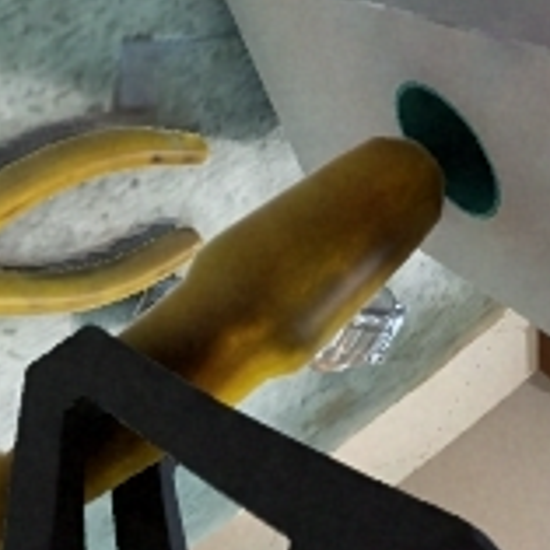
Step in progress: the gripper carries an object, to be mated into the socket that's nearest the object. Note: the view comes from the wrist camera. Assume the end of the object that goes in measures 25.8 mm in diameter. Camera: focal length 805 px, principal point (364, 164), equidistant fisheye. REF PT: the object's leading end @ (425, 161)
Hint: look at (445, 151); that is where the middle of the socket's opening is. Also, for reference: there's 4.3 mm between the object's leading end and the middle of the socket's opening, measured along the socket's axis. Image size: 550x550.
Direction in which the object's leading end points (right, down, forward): [0.74, -0.61, 0.28]
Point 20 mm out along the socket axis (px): (356, 212)
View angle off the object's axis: 70°
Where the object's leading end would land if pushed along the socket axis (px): (443, 149)

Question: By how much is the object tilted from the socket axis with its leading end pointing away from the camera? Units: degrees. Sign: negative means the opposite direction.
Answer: -3

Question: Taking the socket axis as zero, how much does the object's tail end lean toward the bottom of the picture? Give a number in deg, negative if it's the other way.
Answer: +6

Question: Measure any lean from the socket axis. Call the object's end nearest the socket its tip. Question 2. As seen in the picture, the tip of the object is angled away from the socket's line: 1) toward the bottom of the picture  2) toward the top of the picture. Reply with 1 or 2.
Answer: 2

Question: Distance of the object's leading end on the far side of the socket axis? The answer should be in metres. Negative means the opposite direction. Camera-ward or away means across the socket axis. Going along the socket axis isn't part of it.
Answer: +0.0001

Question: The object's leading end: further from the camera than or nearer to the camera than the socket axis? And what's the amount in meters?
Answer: Further, 0.0001 m
